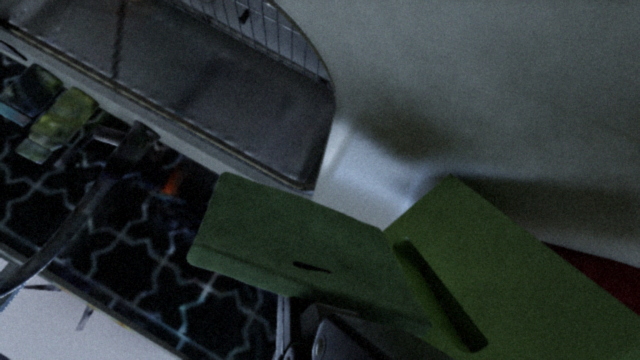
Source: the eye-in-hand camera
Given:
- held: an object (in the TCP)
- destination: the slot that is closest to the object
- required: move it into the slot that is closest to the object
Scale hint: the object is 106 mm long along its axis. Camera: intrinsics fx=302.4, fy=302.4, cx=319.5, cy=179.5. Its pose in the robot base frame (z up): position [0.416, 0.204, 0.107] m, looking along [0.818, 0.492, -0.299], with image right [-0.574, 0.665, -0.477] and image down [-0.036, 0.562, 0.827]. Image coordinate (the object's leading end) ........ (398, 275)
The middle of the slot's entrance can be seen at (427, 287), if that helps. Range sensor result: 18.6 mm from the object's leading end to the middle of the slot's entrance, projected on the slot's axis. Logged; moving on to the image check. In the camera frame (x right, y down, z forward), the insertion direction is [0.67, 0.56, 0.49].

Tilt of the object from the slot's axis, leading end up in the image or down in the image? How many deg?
up, 16°

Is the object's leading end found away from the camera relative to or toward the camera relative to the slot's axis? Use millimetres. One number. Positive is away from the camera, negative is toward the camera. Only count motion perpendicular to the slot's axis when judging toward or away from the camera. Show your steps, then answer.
Leading end at (398, 275), slot at (427, 287)
Gap along the axis ≈ 18.6 mm
Pushed straight in, it lands at (416, 289)
Its miss has a component of 7.7 px away from the camera
Scale that way ≈ 1.63 px/mm
Offset = 7.7 / 1.63 = 4.7 mm
Answer: 4.7

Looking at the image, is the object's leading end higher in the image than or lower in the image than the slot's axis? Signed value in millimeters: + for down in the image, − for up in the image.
4.7

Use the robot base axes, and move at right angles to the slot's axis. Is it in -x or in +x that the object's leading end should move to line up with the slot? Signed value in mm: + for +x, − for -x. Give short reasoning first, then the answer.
Move down in the image ≈ -4.7 mm, along [0.26, 0.00, 0.97]
Move away from the camera ≈ -4.7 mm, along [0.97, 0.00, -0.26]
x: -4.7 × 0.26 + -4.7 × 0.97 = -5.8 mm
Answer: -5.8

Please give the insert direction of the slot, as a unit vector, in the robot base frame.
[0.00, 1.00, 0.00]

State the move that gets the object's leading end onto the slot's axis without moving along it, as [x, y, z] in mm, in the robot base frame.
[-5.8, 0.0, -3.3]

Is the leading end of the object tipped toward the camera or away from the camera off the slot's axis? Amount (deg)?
toward, 15°

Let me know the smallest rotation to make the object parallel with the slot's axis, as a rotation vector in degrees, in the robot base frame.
[12, 0, -18]

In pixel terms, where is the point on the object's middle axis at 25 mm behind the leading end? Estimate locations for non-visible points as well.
(359, 262)

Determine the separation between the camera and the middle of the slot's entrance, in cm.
18.8 cm

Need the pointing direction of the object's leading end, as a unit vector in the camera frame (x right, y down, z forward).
[0.89, 0.36, 0.26]

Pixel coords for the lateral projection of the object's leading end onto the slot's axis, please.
(410, 273)
